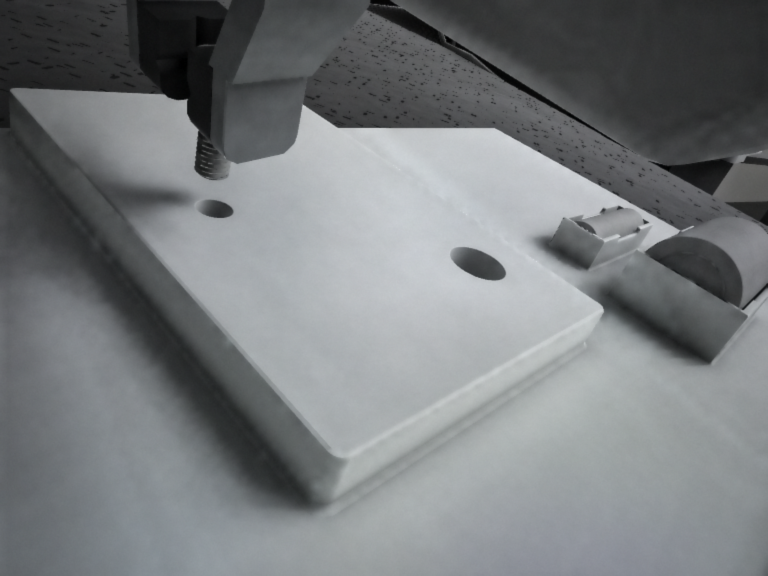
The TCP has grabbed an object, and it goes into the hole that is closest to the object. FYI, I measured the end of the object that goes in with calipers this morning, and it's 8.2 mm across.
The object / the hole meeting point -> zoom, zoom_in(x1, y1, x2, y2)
zoom_in(160, 150, 260, 250)
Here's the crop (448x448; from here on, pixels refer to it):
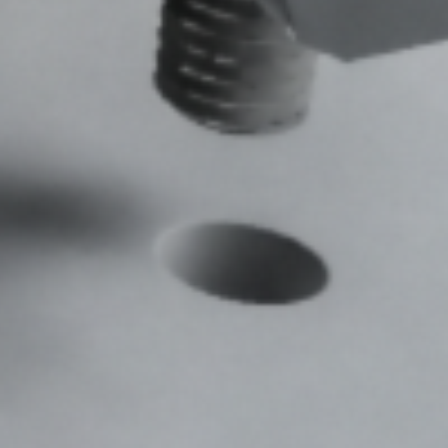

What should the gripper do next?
Tilt the object's top 6° to the far side, pivoting on its lower end. Shift the object 1.9 mm right and 2.2 mm to the near side. Then push it straight in.

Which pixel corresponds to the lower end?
[232, 97]

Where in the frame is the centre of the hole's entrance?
[243, 260]

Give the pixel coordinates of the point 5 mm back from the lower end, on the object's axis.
[241, 16]

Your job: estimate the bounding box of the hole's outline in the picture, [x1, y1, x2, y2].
[158, 220, 326, 302]

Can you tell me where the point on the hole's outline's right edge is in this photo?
[327, 276]

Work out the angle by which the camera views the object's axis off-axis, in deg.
59°

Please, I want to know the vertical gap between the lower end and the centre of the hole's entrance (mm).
8.5 mm

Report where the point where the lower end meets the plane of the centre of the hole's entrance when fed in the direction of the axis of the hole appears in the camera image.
[211, 235]

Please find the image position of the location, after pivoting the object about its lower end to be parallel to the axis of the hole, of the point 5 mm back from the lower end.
[245, 12]
